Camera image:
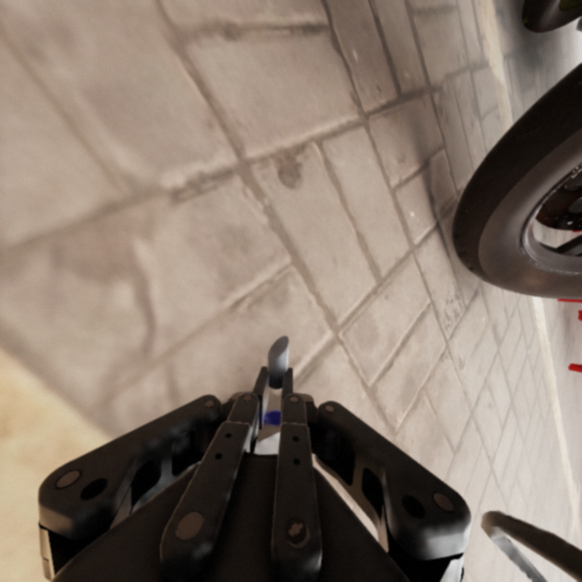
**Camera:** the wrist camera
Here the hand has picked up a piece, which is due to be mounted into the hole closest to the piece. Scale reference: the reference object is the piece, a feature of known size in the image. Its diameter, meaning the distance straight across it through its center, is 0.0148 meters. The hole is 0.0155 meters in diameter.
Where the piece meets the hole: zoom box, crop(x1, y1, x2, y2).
crop(210, 320, 340, 450)
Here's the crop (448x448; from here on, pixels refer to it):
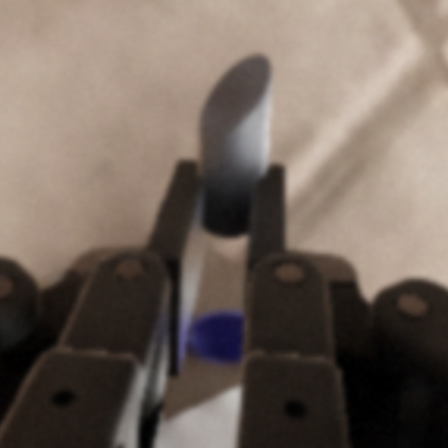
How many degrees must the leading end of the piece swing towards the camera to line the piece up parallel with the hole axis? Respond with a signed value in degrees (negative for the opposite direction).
10
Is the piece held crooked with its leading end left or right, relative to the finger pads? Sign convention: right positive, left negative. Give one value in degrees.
0
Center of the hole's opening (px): (226, 335)
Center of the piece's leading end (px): (229, 222)
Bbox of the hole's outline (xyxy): [189, 314, 262, 359]
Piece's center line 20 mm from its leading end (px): (233, 136)
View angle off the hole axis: 59°
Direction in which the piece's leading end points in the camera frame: [-0.05, 0.99, 0.16]
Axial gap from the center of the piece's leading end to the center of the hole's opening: 23.1 mm
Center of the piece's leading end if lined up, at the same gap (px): (231, 226)
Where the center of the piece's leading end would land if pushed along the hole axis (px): (224, 331)
